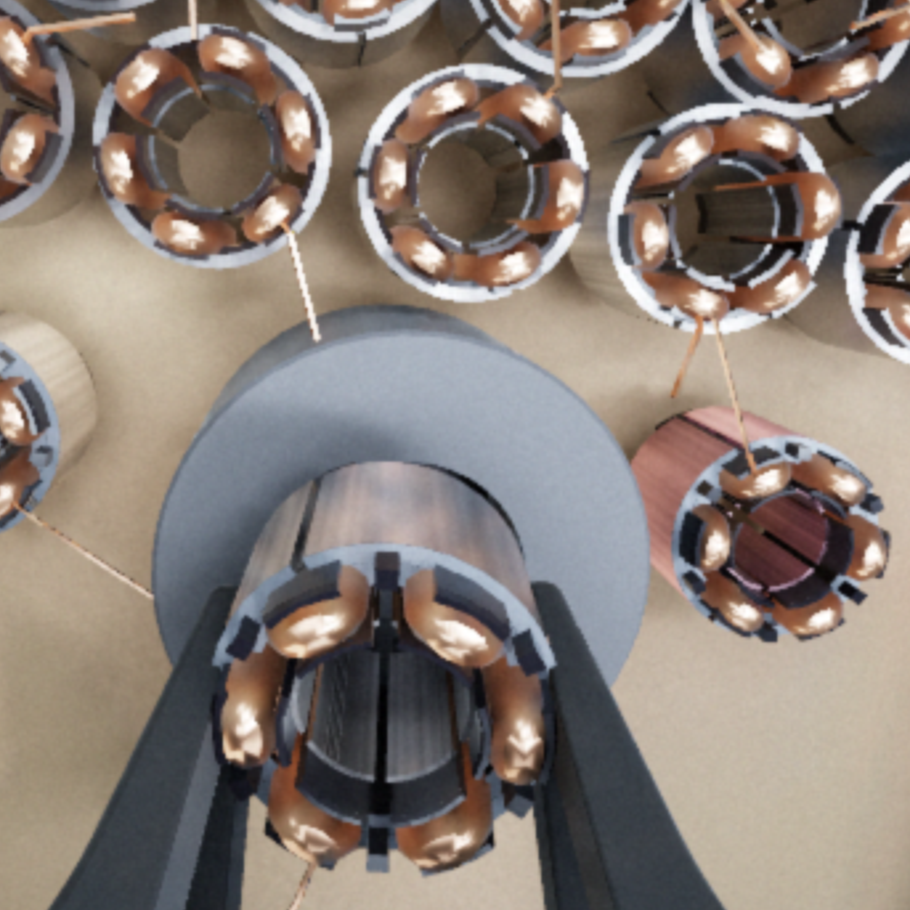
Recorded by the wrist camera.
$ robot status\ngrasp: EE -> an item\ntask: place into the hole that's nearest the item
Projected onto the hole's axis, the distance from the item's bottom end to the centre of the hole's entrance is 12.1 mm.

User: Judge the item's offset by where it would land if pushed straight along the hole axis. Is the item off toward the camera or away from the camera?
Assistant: toward the camera
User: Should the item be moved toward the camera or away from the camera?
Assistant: away from the camera
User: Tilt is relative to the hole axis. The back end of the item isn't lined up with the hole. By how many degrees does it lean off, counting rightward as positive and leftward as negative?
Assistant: -7°
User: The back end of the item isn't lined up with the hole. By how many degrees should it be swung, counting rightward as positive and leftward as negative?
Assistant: +7°
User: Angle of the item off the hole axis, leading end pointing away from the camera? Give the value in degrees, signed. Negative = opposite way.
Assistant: -3
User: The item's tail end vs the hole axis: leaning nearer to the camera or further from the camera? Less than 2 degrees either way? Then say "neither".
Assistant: further
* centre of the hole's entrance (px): (404, 580)
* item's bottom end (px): (387, 574)
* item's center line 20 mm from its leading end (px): (384, 659)
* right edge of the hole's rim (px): (523, 551)
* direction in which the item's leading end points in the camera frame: [0.06, -0.24, 0.97]
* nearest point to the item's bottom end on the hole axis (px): (414, 616)
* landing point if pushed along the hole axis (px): (380, 541)
